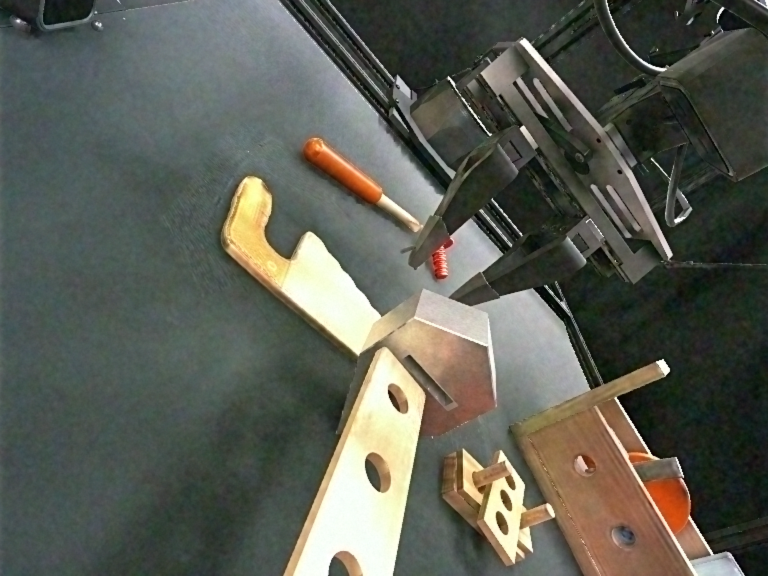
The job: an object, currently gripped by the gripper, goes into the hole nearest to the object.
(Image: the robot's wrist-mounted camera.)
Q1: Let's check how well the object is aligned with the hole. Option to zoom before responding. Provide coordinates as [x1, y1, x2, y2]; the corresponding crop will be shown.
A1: [240, 196, 620, 576]
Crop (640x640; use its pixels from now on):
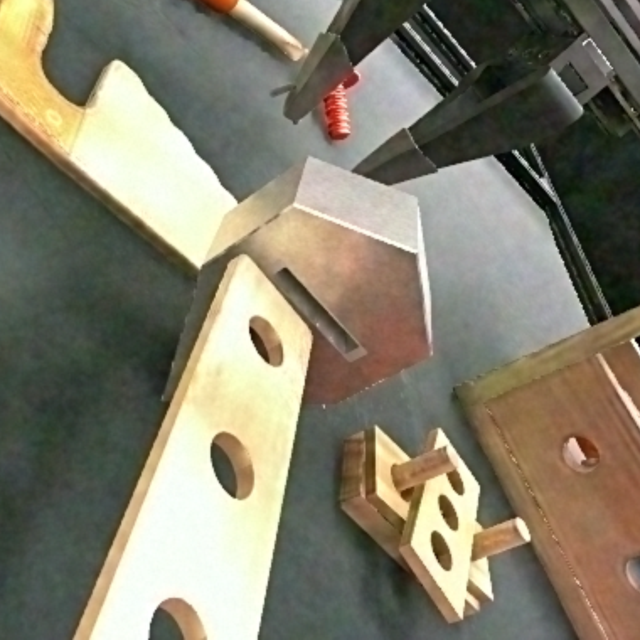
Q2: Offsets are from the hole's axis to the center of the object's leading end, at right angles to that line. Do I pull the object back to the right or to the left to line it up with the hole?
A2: right
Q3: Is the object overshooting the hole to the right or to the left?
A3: left
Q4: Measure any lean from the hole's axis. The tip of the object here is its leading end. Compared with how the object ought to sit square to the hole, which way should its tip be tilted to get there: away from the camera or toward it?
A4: Toward it
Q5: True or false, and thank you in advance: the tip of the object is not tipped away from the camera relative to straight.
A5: False
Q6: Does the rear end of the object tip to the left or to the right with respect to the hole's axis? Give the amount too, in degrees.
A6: 0.1 degrees right
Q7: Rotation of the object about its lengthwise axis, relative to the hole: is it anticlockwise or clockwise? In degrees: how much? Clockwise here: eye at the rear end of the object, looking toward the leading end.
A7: 2.3 degrees clockwise
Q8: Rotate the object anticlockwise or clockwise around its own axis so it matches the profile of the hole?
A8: Anticlockwise
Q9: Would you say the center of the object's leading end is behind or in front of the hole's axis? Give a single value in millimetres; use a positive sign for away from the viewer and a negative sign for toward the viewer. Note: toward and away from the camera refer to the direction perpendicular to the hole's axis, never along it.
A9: -3.2
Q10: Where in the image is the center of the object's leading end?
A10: (272, 295)
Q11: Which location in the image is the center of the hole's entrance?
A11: (315, 311)
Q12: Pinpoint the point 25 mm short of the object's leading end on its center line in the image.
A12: (254, 357)
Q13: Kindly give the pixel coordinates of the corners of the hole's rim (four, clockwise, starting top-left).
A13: (270, 276), (285, 266), (360, 346), (344, 354)
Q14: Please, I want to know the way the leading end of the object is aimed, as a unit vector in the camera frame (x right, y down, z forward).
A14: [0.19, -0.38, 0.90]
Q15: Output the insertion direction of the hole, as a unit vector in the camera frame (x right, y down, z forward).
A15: [0.20, -0.43, 0.88]
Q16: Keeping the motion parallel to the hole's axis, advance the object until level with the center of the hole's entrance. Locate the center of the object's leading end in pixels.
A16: (273, 290)
